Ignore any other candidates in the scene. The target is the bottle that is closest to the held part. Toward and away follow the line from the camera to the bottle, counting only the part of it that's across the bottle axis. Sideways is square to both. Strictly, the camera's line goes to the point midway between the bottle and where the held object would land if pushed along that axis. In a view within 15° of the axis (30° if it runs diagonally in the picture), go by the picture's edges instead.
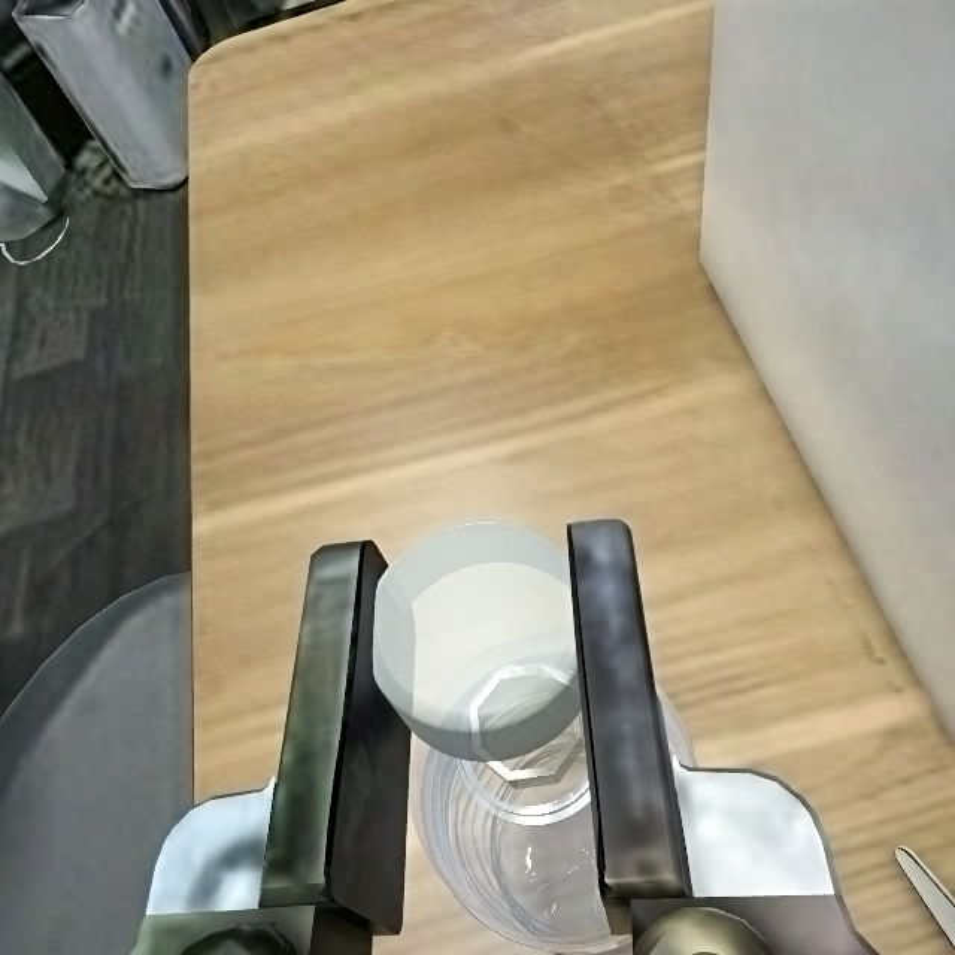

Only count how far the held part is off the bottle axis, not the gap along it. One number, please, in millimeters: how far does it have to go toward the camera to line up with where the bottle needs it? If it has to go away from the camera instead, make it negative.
-5.8 mm

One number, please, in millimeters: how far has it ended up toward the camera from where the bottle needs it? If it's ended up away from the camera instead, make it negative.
+5.8 mm

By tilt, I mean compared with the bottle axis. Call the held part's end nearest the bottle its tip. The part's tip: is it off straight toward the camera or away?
Toward, by 4°.

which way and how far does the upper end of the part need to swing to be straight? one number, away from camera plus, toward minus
-4°
